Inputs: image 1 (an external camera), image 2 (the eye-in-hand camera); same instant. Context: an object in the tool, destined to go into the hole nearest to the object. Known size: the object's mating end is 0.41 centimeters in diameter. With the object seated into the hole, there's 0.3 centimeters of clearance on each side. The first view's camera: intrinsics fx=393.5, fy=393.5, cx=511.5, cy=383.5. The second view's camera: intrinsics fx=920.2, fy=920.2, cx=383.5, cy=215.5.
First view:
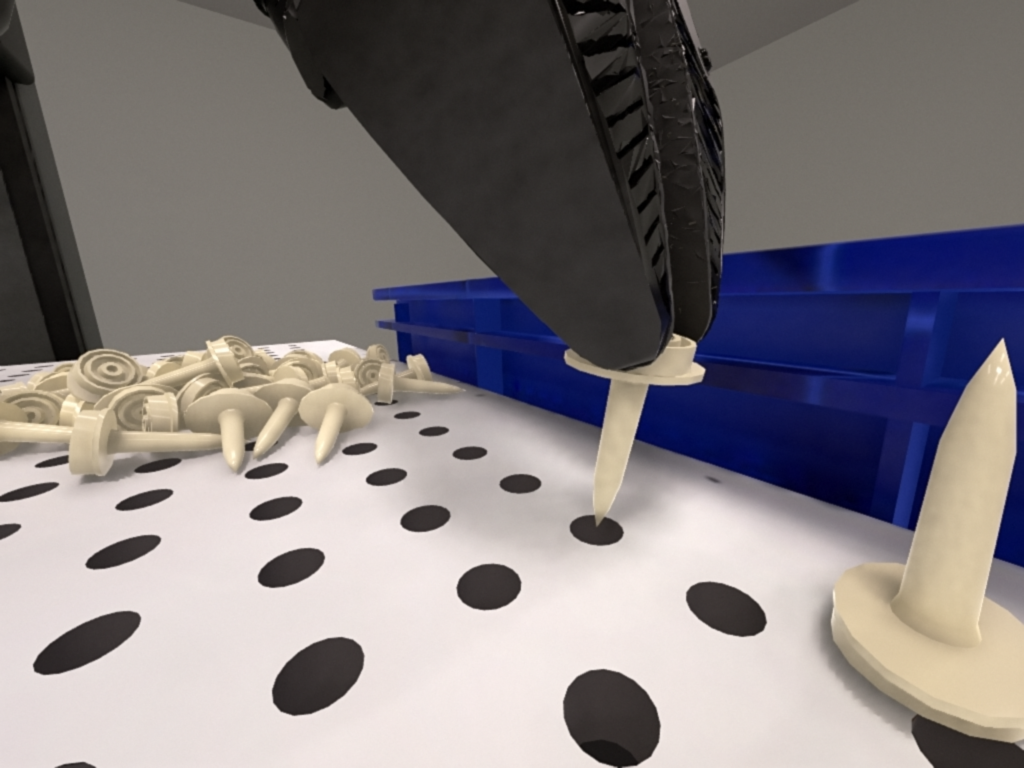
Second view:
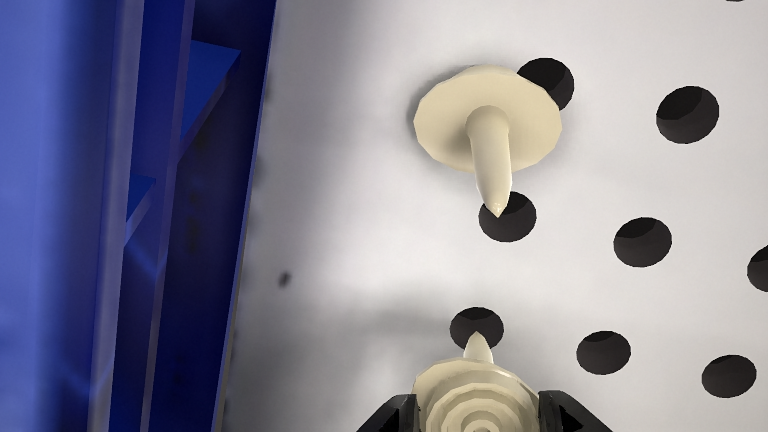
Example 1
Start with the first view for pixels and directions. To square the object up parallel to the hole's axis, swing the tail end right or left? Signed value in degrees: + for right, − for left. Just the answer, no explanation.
-9

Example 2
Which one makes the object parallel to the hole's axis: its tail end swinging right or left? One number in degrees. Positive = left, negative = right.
9

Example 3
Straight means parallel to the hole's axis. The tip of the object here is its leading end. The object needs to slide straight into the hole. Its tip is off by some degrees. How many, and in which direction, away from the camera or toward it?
5 degrees, away from the camera.
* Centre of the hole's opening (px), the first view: (596, 529)
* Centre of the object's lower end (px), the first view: (596, 527)
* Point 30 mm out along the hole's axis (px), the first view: (599, 377)
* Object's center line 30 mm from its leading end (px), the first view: (630, 381)
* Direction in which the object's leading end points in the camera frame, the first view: [-0.12, 0.94, 0.33]
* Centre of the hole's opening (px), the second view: (476, 329)
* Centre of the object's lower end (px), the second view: (476, 330)
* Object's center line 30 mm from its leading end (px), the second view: (480, 407)
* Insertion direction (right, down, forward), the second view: [0.06, -0.45, 0.89]
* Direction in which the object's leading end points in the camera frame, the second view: [0.08, -0.28, 0.96]
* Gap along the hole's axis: 0.4 mm
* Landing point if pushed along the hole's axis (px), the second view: (476, 329)
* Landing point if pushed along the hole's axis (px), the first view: (596, 529)

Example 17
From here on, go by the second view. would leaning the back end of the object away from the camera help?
yes
